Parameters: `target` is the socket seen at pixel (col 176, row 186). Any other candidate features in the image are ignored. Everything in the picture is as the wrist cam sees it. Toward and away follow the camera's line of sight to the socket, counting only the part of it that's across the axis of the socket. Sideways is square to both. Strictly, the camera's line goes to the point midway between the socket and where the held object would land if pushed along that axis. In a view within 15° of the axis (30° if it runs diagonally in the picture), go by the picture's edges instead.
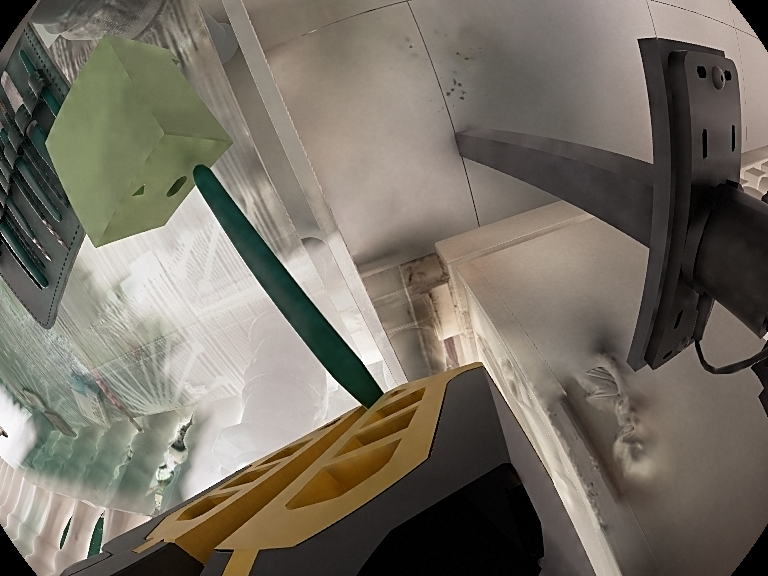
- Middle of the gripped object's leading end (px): [197, 167]
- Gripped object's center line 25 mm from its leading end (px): [250, 245]
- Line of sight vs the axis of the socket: 66°
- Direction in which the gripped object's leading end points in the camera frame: [-0.59, -0.79, -0.17]
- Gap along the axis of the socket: 2 mm
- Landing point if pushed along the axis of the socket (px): [192, 161]
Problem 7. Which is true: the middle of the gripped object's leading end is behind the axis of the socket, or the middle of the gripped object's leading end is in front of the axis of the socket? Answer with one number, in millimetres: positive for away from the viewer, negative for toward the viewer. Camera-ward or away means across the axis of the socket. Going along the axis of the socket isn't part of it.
-6
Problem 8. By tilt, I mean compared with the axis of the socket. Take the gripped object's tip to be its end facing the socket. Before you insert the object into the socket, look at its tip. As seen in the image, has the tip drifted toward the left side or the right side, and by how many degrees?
The right side, 3 degrees
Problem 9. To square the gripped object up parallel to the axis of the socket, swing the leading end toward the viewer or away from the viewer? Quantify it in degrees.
4° toward
